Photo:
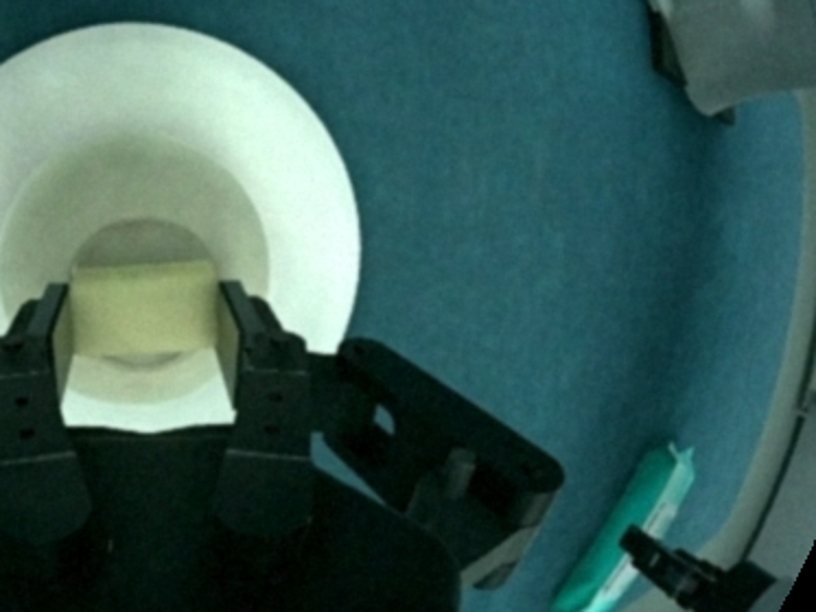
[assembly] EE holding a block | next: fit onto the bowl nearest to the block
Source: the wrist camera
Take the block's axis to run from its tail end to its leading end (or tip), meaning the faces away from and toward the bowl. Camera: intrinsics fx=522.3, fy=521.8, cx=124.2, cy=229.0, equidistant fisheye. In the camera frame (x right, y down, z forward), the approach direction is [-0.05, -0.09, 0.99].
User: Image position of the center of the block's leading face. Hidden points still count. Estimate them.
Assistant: [143, 300]

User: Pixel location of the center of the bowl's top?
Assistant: [143, 295]

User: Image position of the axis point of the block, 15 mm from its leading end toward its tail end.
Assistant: [144, 317]

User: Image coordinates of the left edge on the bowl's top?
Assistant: [64, 296]

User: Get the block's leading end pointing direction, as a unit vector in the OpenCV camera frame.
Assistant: [0.02, -0.20, 0.98]

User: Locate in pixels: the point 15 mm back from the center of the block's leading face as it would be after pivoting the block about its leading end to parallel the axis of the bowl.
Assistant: [147, 312]

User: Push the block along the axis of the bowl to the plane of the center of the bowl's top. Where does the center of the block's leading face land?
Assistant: [142, 296]

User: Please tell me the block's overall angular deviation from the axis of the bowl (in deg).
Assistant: 7.0°
